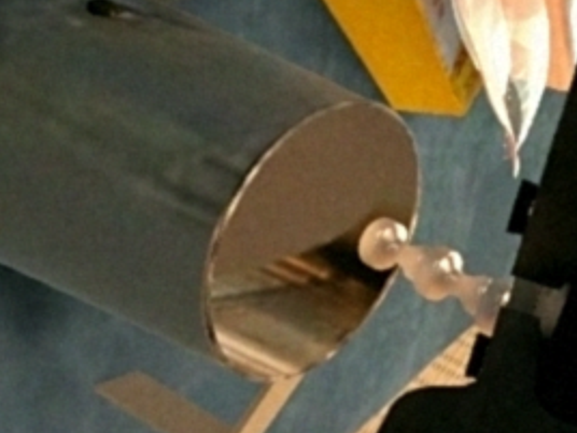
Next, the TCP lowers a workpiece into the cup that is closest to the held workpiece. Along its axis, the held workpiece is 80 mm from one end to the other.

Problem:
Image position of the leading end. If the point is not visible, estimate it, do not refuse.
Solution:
(376, 239)
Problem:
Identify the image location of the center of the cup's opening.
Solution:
(335, 246)
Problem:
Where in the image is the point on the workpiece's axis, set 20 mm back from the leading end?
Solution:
(444, 276)
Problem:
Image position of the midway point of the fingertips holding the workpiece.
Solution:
(554, 357)
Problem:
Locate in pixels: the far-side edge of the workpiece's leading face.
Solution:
(389, 247)
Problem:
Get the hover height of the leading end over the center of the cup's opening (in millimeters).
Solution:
5.8
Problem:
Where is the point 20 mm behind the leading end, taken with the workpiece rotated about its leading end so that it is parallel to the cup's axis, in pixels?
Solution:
(451, 274)
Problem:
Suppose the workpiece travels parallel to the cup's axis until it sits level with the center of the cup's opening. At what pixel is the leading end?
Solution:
(355, 230)
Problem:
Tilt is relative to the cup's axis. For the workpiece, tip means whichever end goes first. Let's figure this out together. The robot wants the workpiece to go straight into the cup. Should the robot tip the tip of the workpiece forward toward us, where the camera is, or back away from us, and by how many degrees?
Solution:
Forward toward us, 7 degrees.
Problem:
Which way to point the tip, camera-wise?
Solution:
Toward the camera.
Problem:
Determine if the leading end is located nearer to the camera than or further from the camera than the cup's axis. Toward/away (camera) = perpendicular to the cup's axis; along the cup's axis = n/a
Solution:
Further
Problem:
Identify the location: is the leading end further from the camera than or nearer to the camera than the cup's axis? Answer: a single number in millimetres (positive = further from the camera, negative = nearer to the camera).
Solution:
4.3
